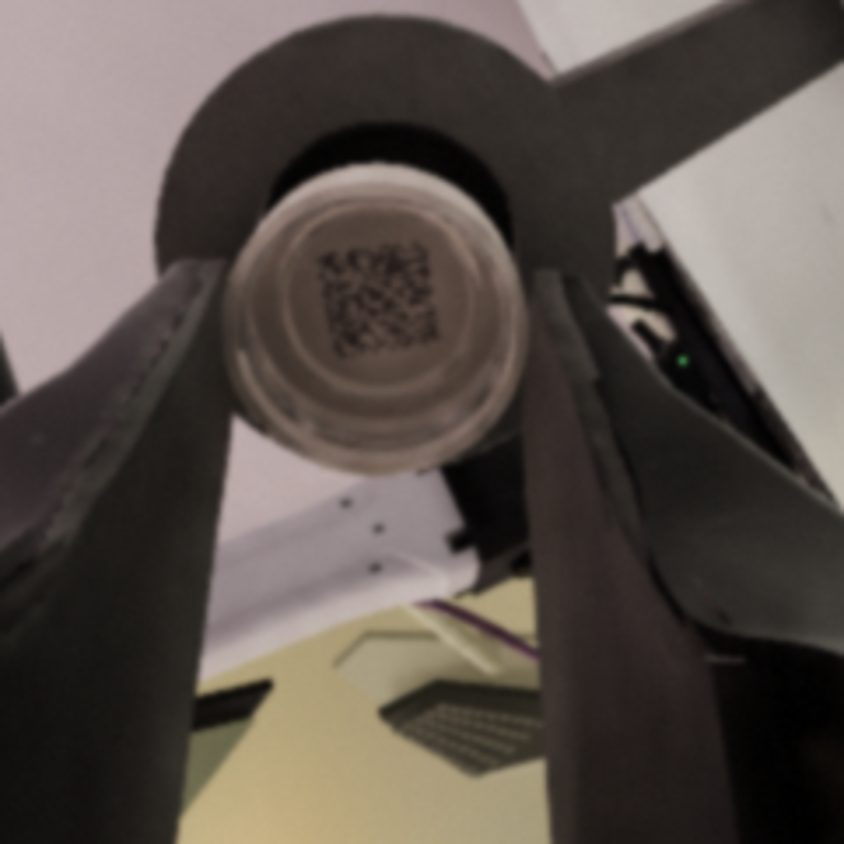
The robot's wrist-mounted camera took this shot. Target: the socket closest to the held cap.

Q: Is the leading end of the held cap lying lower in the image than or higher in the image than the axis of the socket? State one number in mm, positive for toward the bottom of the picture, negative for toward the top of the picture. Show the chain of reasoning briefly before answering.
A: Leading end at (379, 296), socket at (387, 254)
Gap along the axis ≈ 23.2 mm
Pushed straight in, it lands at (384, 255)
Its miss has a component of 1.0 px toward the bottom of the picture
Scale that way ≈ 8.05 px/mm
Offset = 1.0 / 8.05 = 0.1 mm
=> +0.1

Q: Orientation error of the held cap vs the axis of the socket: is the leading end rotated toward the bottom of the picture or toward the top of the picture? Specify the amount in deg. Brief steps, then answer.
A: Leading end at (379, 296)
10 mm back along its center line: (376, 323)
If it were straight, that would be at (376, 318)
The difference has a component of 4.8 px toward the bottom of the picture
At about 9.68 px/mm, that's 4.8 / 9.68 = 0.5 mm
Its tail end leans asin(0.5 / 10) = 3° that way, so its leading end points toward the top of the picture
=> Up, 3°

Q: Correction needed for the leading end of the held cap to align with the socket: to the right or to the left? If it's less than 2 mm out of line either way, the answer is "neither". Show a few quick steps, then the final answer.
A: Leading end at (379, 296), socket at (387, 254)
Gap along the axis ≈ 23.2 mm
Pushed straight in, it lands at (384, 255)
Its miss has a component of 3.1 px to the left
Scale that way ≈ 8.18 px/mm
Offset = 3.1 / 8.18 = 0.4 mm
=> neither
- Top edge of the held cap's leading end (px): (376, 161)
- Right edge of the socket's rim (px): (518, 253)
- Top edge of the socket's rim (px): (384, 121)
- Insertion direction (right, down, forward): [-0.04, -0.28, 0.96]
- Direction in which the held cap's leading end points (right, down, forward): [-0.03, -0.32, 0.95]
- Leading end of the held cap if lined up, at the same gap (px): (382, 295)
